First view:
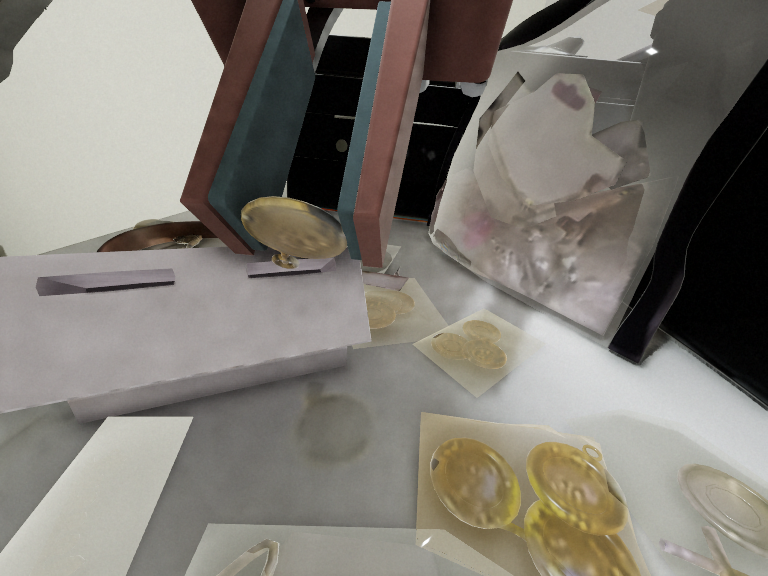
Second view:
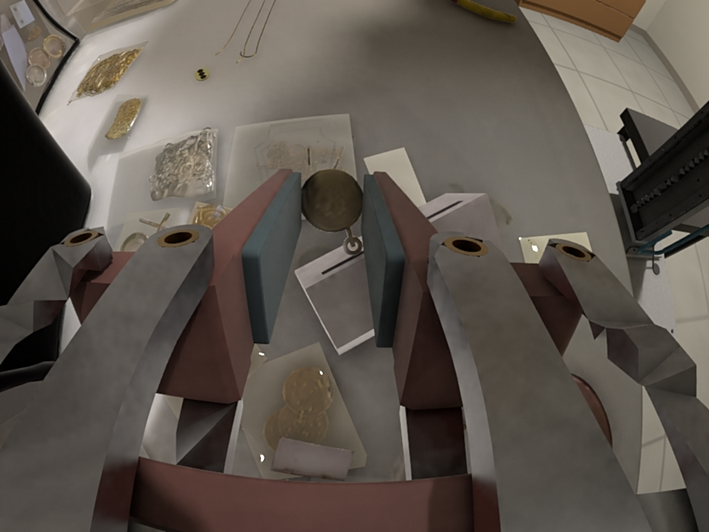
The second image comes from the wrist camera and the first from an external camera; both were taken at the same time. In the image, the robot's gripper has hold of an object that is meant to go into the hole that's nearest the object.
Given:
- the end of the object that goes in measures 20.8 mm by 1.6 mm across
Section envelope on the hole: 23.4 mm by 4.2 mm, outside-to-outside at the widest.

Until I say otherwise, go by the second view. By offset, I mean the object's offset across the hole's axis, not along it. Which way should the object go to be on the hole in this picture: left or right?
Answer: left
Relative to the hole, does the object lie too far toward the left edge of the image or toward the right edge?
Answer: It lies too far toward the right edge.
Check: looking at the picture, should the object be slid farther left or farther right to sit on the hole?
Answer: Farther left
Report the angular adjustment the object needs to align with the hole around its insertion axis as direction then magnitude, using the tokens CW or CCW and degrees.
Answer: CCW 20
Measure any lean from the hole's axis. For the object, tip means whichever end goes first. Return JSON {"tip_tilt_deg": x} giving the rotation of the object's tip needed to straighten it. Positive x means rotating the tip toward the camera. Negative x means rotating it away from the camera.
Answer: {"tip_tilt_deg": 9}
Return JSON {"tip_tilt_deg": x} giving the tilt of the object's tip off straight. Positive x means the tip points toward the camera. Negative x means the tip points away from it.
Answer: {"tip_tilt_deg": -9}
